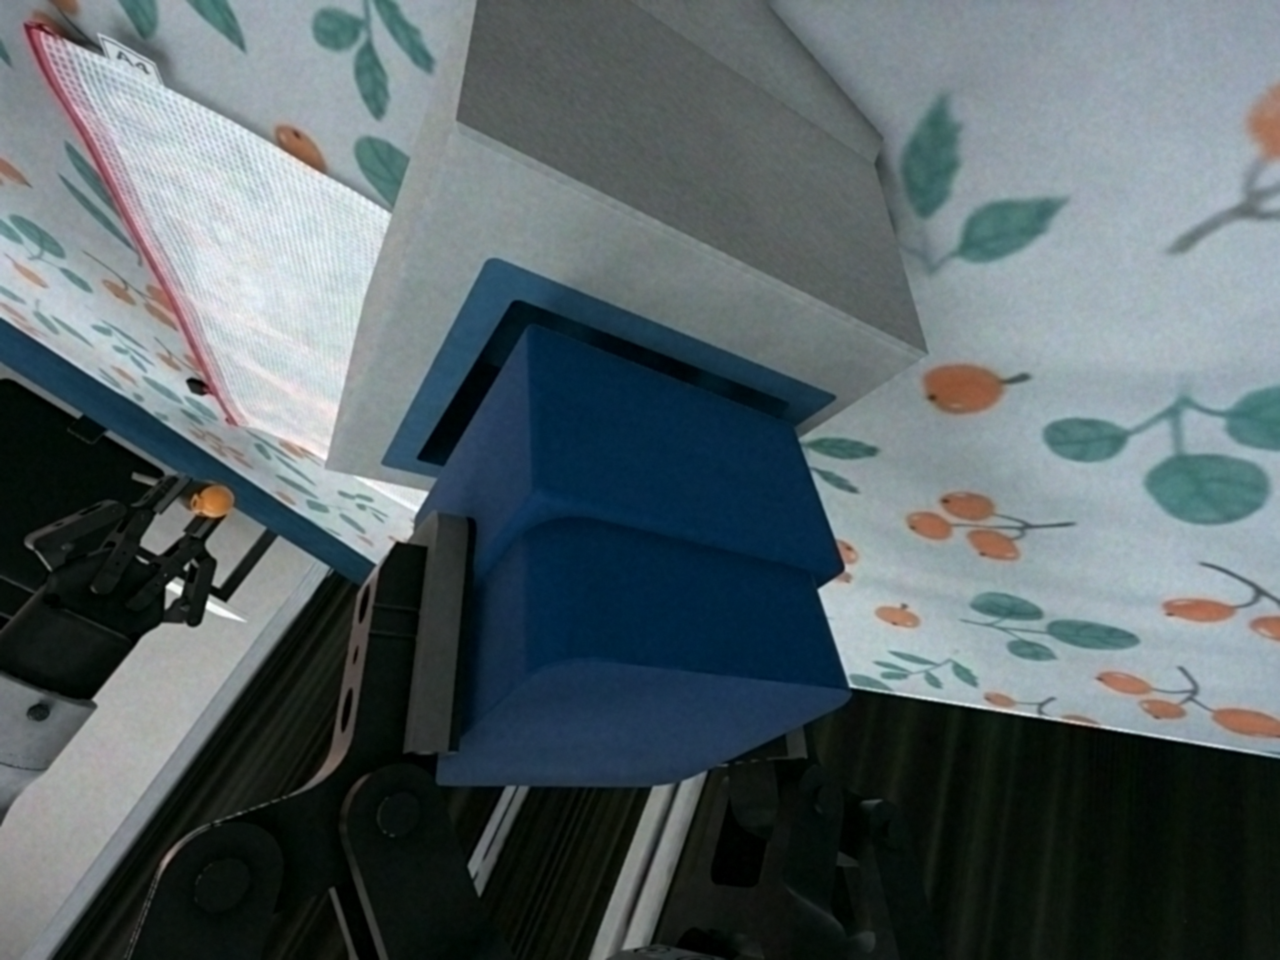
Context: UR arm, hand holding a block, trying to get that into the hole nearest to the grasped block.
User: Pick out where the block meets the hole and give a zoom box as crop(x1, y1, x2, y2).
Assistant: crop(150, 140, 890, 880)
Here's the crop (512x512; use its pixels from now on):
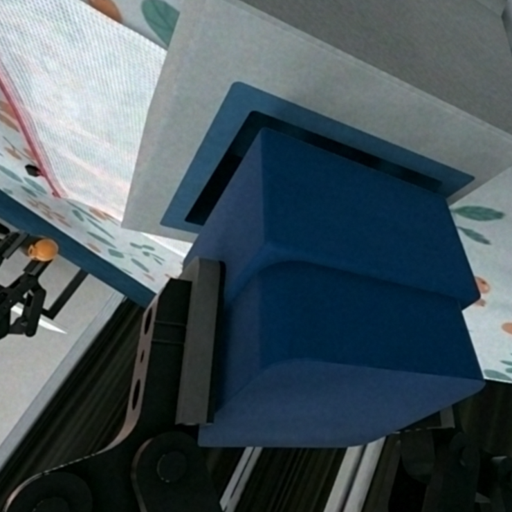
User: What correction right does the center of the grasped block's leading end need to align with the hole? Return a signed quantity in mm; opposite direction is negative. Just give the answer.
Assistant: -1.4
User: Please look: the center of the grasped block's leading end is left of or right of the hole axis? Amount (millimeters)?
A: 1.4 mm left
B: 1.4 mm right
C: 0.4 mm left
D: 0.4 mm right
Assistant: B
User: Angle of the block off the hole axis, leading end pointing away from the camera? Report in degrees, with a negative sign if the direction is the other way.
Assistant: 10
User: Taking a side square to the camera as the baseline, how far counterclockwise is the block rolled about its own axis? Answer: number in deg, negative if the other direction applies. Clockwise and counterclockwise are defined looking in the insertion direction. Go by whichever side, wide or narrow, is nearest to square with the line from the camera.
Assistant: -34
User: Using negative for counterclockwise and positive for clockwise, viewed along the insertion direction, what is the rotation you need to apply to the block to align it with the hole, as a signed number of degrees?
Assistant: -2°
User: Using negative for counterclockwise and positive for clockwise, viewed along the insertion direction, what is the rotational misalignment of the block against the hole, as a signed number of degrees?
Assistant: +2°
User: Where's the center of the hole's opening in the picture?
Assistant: (306, 203)
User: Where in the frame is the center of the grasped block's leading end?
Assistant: (310, 228)
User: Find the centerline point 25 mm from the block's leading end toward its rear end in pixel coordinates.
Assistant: (318, 295)
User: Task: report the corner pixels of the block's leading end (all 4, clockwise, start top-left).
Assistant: (262, 123), (446, 195), (339, 292), (182, 259)
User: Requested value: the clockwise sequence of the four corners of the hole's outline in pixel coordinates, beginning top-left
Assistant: (251, 108), (445, 182), (338, 258), (183, 221)
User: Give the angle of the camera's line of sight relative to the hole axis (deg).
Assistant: 58
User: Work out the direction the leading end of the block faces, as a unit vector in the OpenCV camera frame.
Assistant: [-0.13, -0.79, 0.60]
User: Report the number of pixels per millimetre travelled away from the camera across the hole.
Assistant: 1.6
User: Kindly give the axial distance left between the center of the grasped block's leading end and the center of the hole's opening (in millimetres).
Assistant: 9.3
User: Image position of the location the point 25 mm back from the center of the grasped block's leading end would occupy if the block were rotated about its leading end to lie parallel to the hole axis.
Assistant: (309, 302)
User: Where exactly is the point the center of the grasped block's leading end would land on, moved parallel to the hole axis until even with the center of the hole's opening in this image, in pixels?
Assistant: (310, 204)
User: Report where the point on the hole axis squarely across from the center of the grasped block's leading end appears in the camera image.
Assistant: (306, 227)
